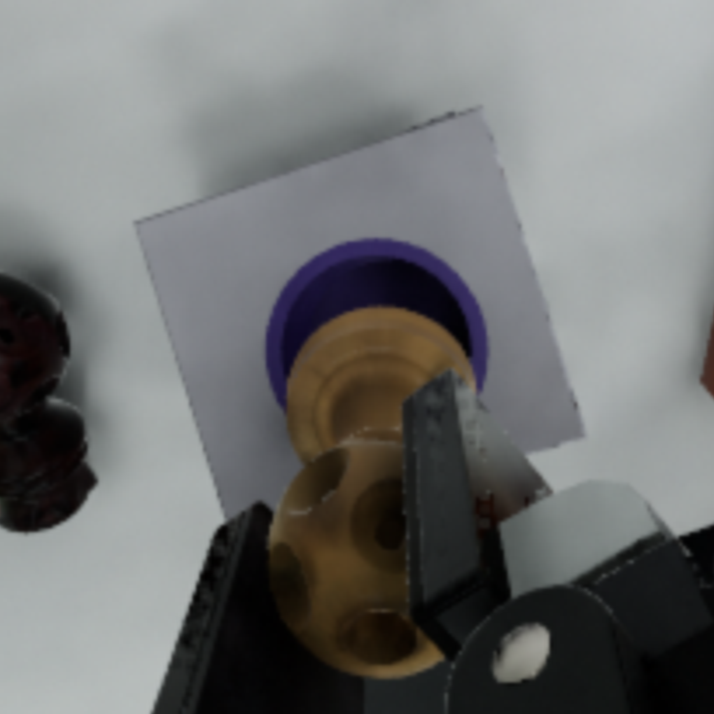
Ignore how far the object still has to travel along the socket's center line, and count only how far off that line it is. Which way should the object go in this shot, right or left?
It should go left.
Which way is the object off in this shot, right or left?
It's off to the right.
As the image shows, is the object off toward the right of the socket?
Yes
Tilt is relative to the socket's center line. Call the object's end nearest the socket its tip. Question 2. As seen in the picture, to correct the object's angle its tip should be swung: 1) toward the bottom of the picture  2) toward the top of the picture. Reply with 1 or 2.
1
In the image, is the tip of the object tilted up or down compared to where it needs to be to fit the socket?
up
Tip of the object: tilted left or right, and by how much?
Left by 5°
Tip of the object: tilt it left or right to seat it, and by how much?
Right by 5°
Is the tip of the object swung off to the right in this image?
No.
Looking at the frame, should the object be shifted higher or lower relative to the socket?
Higher
